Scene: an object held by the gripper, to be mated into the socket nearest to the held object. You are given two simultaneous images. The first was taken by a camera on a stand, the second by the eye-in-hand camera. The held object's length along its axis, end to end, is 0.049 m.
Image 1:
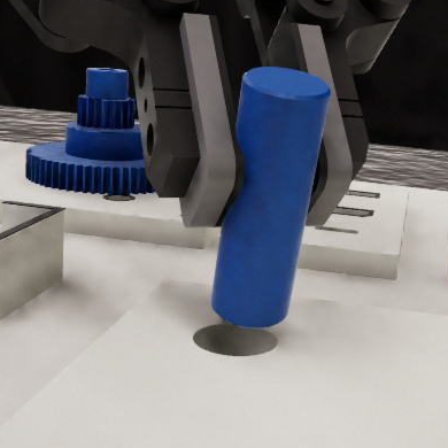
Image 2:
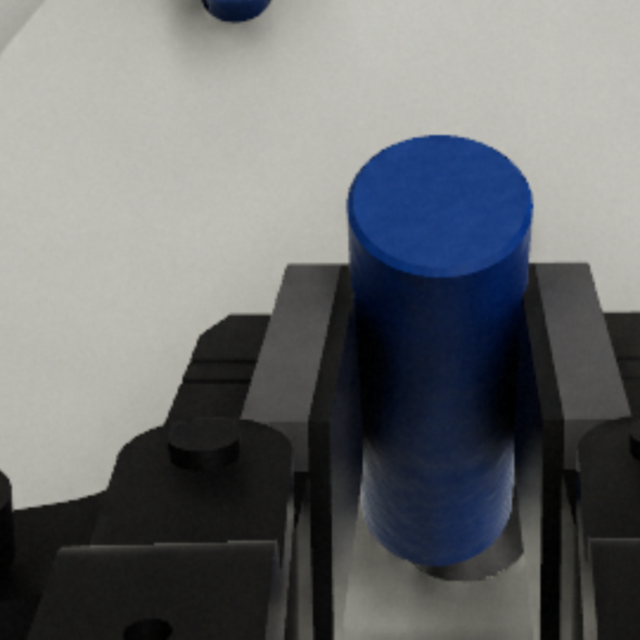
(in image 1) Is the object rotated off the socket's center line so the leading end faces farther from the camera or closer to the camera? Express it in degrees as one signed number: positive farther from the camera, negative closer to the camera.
+14

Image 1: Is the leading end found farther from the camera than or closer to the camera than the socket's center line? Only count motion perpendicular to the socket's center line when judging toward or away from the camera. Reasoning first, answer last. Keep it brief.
Image 1: leading end at (249, 306), socket at (235, 338)
Image 2: leading end at (436, 499), socket at (462, 502)
Let g be the gap along the axis, d the offset away from image 1's camera, and s the offset to the right in image 1
s ≈ 2.3 mm
In image 1 it looks 6.4 mm out along the axis: 0.93 g + 0.38 d = 6.4
In image 2 it looks 0.1 mm out along the axis: 0.28 g - 0.93 d + 0.25 s = 0.1
Solving: g = 5.9 mm, d = 2.3 mm
Final answer: Farther

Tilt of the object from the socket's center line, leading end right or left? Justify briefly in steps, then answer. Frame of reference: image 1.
Leading end at (249, 306)
30 mm back along its center line: (271, 174)
If it were straight, that would be at (260, 161)
The difference has a component of 11.7 px right
At about 5.22 px/mm, that's 11.7 / 5.22 = 2.2 mm
Its tail end leans asin(2.2 / 30) = 4° that way, so its leading end points left
Final answer: Left
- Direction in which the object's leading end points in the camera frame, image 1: [-0.18, 0.89, 0.42]
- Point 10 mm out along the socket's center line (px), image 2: (464, 474)
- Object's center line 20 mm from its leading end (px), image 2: (437, 391)
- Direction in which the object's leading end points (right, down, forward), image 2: [-0.03, 0.71, 0.71]
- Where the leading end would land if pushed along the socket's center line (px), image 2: (436, 515)
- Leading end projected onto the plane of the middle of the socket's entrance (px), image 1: (247, 334)

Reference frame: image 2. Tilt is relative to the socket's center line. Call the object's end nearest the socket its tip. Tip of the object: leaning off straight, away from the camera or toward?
Toward

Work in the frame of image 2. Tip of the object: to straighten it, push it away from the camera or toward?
Away
